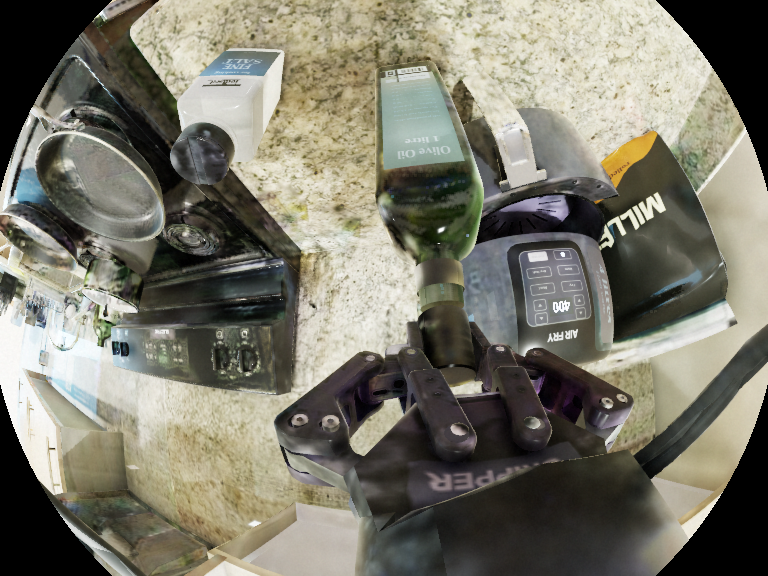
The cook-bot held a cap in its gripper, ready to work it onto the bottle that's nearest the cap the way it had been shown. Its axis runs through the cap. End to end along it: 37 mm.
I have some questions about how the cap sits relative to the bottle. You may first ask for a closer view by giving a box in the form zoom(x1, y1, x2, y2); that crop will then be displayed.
zoom(370, 270, 520, 420)
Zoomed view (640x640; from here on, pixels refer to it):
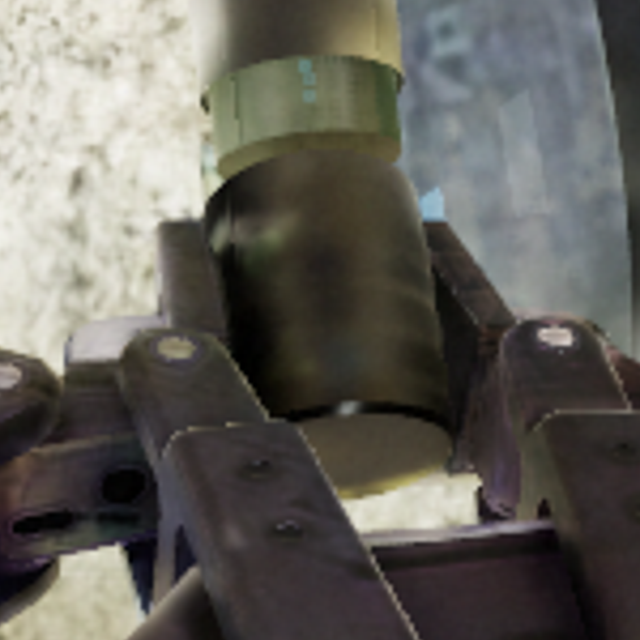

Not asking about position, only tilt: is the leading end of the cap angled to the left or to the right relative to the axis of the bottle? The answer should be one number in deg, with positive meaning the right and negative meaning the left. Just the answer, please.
-2

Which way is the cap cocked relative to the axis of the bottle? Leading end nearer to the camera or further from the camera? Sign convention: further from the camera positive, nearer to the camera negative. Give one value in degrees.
20
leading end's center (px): (310, 216)
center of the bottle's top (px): (308, 161)
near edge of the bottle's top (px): (306, 131)
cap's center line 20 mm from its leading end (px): (324, 341)
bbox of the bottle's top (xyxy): [214, 129, 403, 188]
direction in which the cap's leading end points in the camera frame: [0.03, -0.75, 0.67]
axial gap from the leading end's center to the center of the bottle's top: 9 mm
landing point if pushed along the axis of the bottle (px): (304, 157)
